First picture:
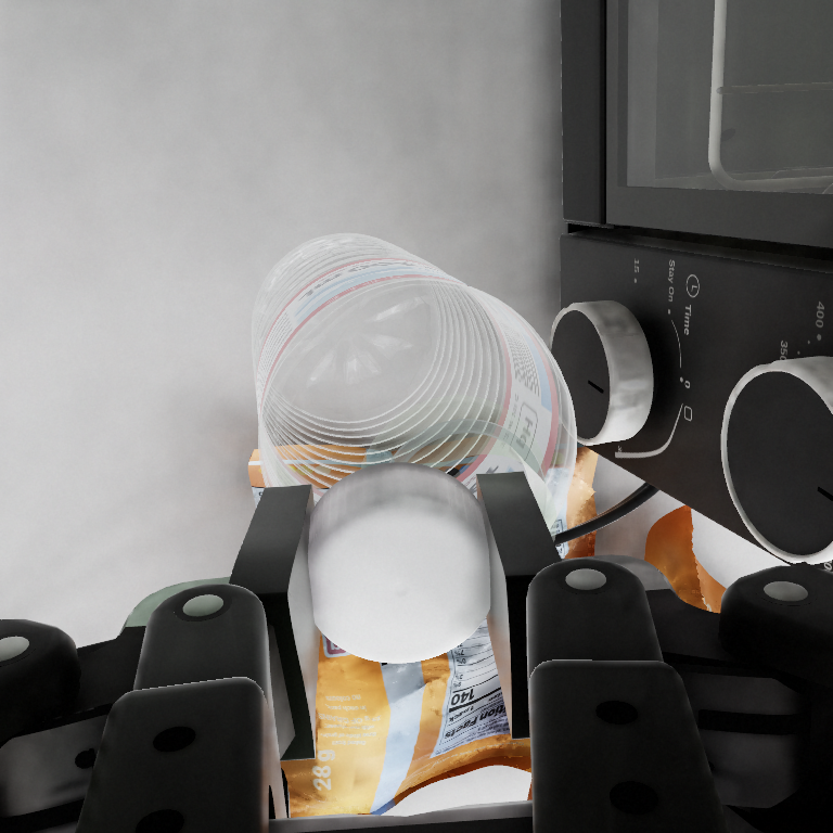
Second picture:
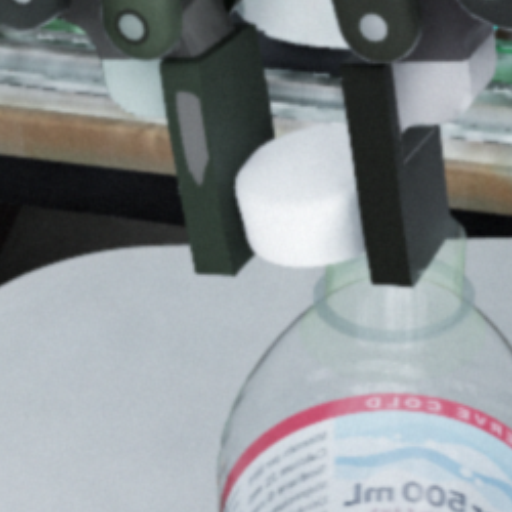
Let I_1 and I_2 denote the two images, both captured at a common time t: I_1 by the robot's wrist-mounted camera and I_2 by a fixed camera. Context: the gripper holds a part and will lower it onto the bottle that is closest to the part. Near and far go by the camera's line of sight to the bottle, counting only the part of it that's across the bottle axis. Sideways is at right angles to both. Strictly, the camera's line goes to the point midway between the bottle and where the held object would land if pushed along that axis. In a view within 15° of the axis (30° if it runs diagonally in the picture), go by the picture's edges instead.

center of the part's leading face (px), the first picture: (397, 544)
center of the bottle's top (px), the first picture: (463, 505)
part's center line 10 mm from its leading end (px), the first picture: (400, 584)
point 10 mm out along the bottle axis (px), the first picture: (478, 528)
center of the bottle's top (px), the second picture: (394, 291)
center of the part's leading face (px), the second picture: (326, 218)
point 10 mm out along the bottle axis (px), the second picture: (395, 241)
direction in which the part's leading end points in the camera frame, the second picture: [0.10, 0.84, 0.53]
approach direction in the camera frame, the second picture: [-0.07, 0.90, 0.43]
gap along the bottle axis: 1.19 cm
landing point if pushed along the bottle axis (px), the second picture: (326, 277)
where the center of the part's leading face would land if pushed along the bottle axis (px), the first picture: (385, 515)
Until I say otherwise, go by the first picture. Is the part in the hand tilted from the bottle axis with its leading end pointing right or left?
right
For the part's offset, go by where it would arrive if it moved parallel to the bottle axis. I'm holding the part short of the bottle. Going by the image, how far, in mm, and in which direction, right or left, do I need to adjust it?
11.7 mm, right
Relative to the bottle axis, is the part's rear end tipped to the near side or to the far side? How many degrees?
far side, 5.3°
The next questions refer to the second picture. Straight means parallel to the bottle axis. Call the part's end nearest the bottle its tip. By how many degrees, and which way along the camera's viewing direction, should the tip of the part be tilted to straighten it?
5.5° toward the camera
